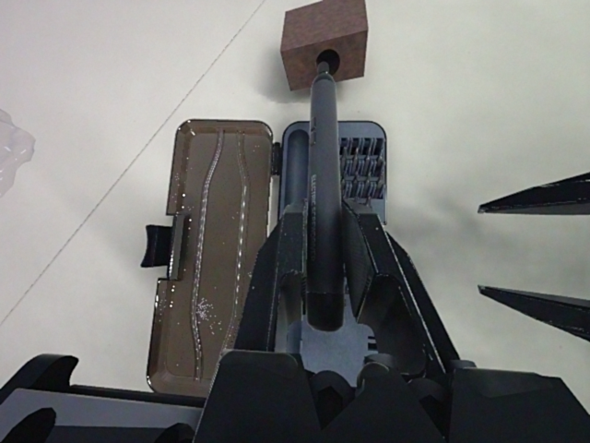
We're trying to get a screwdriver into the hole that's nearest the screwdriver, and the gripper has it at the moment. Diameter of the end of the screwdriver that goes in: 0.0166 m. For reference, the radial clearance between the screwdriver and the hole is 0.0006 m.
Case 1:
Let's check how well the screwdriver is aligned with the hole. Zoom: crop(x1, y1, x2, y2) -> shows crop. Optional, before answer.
crop(260, 10, 400, 150)
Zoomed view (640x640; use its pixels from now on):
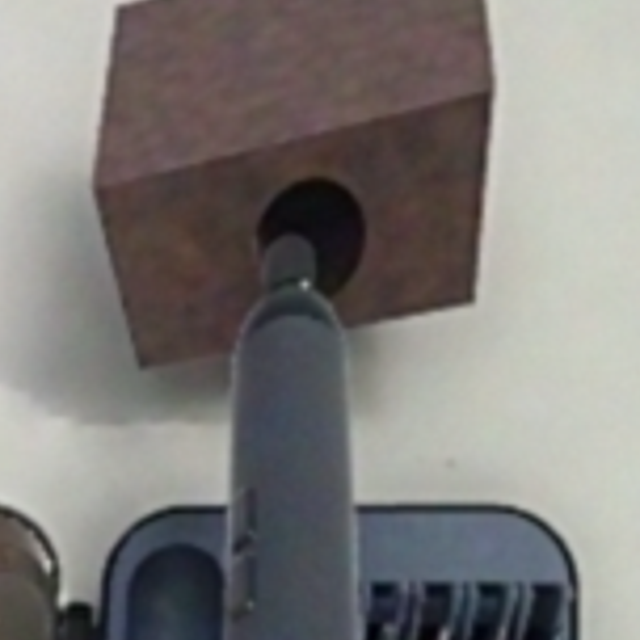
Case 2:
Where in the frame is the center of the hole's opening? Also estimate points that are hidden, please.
(309, 245)
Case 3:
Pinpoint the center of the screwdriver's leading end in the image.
(288, 260)
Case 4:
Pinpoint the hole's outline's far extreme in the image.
(308, 304)
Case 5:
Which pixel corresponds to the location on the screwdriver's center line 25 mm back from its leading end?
(289, 378)
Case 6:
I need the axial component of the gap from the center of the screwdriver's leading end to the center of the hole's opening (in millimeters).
9.9
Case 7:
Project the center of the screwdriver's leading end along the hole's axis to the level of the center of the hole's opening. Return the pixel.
(289, 217)
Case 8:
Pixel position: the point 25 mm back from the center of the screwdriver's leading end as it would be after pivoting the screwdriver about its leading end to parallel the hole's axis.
(286, 379)
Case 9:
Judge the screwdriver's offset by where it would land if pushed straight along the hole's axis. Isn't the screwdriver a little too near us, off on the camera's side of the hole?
Yes
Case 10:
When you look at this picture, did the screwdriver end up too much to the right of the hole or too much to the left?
left
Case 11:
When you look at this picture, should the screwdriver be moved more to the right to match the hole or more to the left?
right
